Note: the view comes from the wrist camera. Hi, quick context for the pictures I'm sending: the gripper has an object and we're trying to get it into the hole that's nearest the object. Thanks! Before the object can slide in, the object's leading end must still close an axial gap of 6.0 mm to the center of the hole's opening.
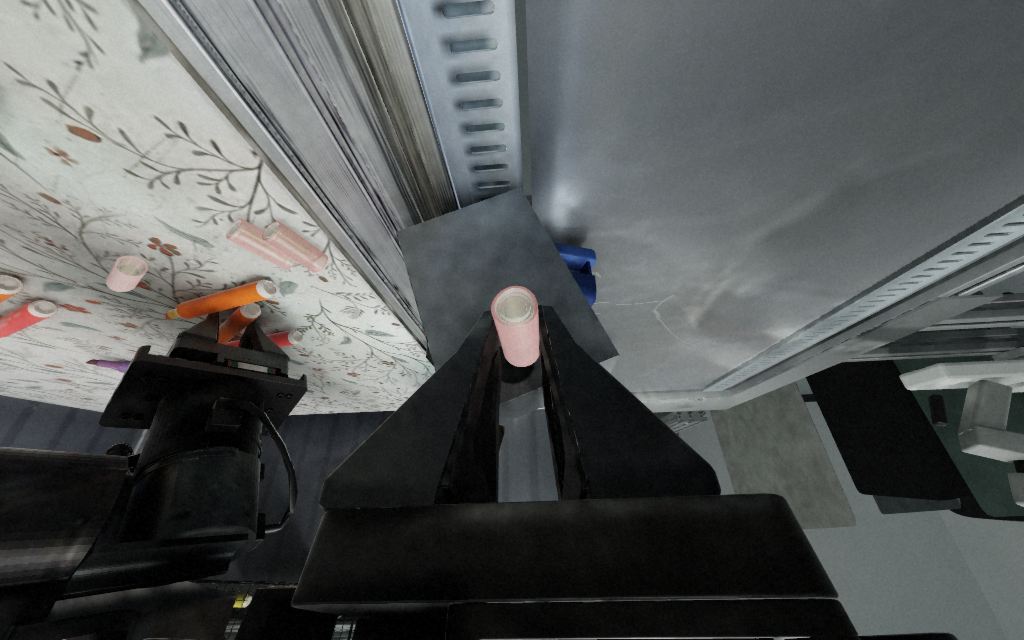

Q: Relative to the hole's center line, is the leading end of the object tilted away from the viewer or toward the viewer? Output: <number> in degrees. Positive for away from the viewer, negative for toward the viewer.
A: -1
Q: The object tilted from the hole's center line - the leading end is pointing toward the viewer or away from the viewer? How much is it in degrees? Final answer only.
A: 1° toward
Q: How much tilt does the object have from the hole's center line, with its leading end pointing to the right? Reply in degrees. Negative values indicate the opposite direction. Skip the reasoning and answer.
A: -1
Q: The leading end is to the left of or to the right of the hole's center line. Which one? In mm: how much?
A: 5 mm right
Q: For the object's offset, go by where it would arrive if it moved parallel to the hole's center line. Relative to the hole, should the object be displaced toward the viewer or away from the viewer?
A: Toward the viewer
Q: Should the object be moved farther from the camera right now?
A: No
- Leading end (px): x=521, y=349
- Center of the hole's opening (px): x=512, y=362
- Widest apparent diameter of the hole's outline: 44 px
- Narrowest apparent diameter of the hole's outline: 41 px
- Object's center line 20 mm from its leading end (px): x=518, y=327
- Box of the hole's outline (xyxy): [491, 341, 534, 383]
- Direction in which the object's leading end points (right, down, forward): [0.09, 0.48, 0.87]
